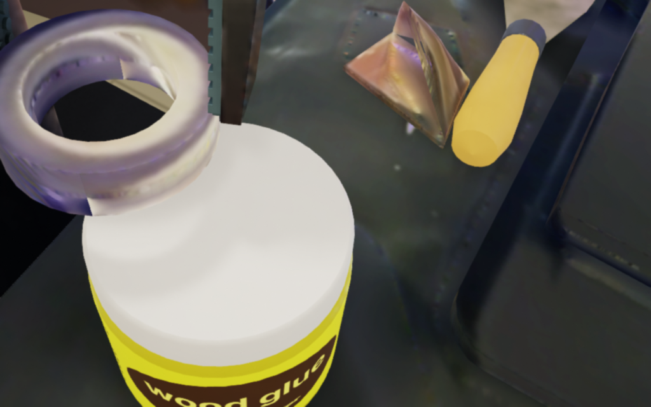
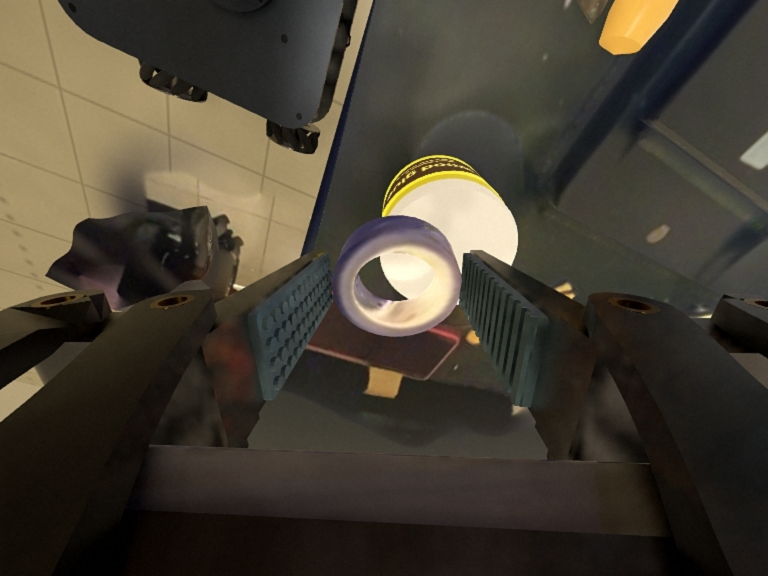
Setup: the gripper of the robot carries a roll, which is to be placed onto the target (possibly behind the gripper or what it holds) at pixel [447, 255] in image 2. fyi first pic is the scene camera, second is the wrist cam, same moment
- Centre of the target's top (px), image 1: (220, 219)
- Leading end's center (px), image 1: (112, 130)
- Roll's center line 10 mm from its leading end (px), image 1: (106, 103)
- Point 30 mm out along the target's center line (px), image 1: (216, 152)
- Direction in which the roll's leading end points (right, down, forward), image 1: [-0.09, 0.58, 0.81]
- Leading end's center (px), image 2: (396, 270)
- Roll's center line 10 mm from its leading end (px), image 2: (396, 282)
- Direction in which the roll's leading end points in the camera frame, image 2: [0.03, -0.58, 0.82]
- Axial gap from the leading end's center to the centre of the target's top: 25.3 mm
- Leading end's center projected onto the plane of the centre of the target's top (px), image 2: (396, 245)
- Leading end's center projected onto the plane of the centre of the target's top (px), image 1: (126, 188)
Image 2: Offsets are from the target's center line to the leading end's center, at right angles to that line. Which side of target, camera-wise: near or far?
Near.
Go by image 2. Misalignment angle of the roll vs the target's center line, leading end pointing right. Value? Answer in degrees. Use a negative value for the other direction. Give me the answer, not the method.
-1
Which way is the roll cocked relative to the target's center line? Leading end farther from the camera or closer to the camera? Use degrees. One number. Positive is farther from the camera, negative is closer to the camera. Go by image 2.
0
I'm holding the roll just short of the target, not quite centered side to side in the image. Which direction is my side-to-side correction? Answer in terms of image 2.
Rightward.
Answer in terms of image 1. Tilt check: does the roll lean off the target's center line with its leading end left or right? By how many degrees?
1 deg left
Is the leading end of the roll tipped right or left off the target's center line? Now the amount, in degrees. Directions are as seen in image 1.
1 deg left
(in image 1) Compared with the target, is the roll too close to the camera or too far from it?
Too far
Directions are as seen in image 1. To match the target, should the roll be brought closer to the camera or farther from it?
Closer
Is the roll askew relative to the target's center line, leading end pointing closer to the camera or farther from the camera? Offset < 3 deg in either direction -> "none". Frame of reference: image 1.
none
